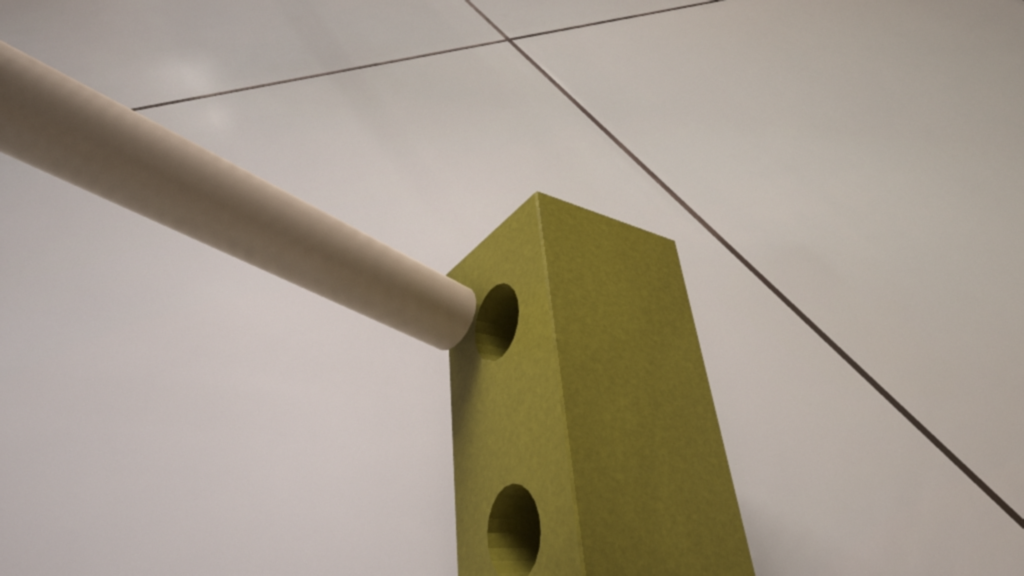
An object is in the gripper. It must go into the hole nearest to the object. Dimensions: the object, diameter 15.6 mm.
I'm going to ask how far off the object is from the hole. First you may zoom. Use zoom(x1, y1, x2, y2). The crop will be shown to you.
zoom(240, 110, 610, 480)
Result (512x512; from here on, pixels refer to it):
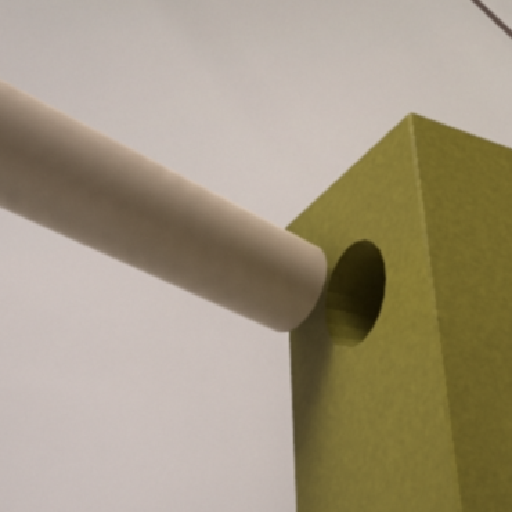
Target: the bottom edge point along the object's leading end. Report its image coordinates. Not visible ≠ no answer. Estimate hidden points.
[277, 332]
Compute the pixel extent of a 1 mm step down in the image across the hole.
6.3
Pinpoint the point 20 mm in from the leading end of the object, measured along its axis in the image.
[195, 239]
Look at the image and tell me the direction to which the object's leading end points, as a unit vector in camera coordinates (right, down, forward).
[0.73, 0.41, 0.54]
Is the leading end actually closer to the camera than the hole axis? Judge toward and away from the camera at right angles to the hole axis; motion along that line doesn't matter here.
No
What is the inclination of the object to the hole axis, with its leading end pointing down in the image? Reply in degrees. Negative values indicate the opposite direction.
12
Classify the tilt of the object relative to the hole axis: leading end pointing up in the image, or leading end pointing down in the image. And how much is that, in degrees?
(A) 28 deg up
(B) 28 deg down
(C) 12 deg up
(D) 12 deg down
D
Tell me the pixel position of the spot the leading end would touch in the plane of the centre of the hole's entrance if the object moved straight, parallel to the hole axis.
[319, 293]
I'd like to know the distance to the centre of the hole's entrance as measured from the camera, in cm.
14.7 cm
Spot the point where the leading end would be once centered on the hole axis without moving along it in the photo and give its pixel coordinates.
[330, 288]
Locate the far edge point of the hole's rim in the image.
[327, 288]
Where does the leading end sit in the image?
[296, 288]
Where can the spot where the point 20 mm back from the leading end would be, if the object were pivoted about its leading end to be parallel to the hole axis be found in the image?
[184, 264]
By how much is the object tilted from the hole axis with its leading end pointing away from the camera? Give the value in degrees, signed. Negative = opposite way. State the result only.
3
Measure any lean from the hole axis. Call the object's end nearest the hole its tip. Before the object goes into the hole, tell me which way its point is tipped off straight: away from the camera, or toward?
Away
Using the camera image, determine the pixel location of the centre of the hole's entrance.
[354, 293]
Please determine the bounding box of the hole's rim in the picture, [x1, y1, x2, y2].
[325, 240, 385, 348]
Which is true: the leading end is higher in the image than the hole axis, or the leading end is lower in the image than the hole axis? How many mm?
1 mm lower
